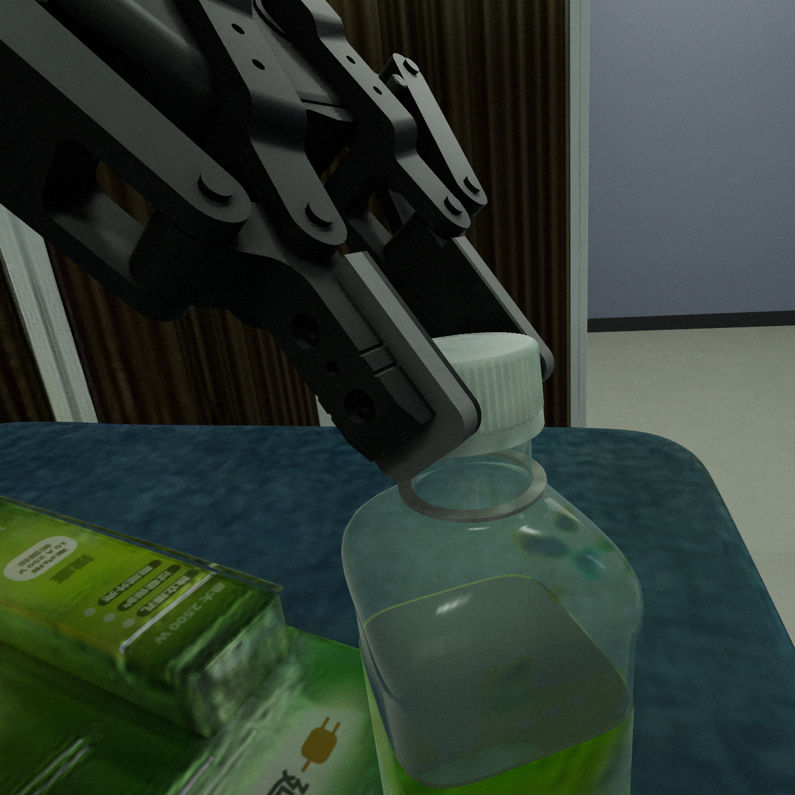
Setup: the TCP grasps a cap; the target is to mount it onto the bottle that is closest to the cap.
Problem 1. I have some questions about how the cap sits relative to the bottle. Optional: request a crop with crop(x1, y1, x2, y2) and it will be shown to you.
crop(350, 290, 620, 560)
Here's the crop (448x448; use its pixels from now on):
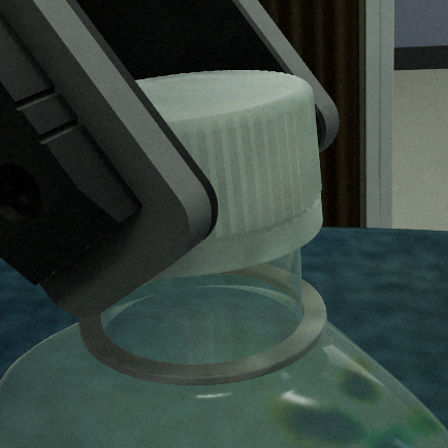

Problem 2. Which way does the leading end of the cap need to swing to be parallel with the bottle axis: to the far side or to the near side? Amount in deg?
far side, 5°

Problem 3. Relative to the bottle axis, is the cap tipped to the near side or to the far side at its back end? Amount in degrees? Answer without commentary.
far side, 5°

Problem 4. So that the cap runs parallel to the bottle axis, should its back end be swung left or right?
right

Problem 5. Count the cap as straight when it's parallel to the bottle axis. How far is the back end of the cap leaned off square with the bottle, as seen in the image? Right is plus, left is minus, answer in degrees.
-2°

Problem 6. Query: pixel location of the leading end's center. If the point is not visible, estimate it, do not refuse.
(192, 229)

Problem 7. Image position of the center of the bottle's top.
(200, 310)

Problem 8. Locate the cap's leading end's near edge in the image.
(195, 276)

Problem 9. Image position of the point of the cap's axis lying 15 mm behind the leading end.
(180, 114)

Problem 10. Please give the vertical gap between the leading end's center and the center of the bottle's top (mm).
11.5 mm

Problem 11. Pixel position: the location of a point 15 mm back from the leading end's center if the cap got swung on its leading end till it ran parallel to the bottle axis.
(184, 116)

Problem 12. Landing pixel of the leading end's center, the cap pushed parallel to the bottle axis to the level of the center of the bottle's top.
(198, 310)
